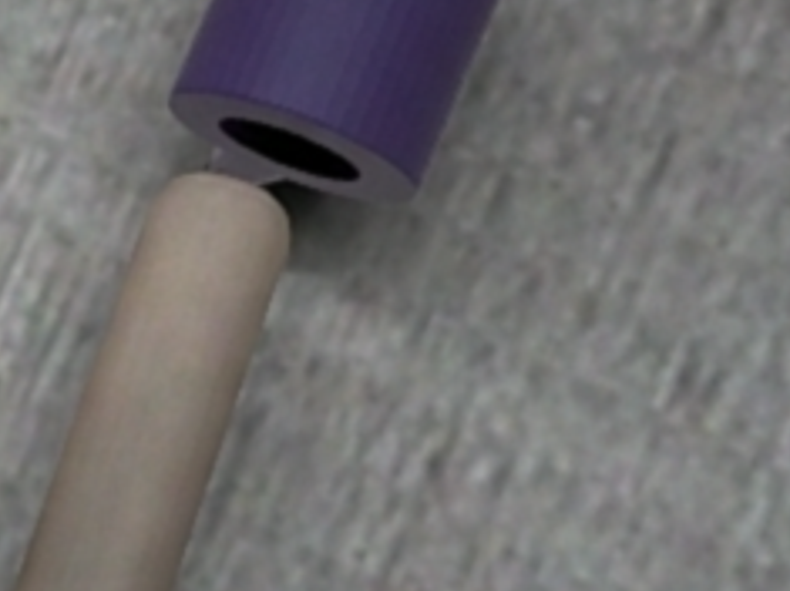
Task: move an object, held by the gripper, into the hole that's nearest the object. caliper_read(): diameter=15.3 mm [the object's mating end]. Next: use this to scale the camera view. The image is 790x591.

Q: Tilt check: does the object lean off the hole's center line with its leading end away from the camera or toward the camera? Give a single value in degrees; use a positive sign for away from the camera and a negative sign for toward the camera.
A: 2

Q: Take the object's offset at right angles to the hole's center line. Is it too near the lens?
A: Yes

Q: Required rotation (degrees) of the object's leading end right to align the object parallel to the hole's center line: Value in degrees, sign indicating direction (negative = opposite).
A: 5

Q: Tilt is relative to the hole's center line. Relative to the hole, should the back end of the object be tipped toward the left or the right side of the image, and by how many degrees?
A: Toward the left side, 5 degrees

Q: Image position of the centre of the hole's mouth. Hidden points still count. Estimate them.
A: (288, 150)

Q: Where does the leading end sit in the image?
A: (232, 186)

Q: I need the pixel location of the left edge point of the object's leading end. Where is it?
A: (175, 169)

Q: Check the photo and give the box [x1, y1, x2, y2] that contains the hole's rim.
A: [218, 117, 360, 181]

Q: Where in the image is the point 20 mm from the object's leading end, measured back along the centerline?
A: (174, 366)

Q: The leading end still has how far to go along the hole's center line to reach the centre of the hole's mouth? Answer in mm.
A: 7.7 mm

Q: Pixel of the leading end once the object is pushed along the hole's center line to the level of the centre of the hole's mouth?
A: (261, 120)

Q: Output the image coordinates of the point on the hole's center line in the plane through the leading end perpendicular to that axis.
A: (261, 213)
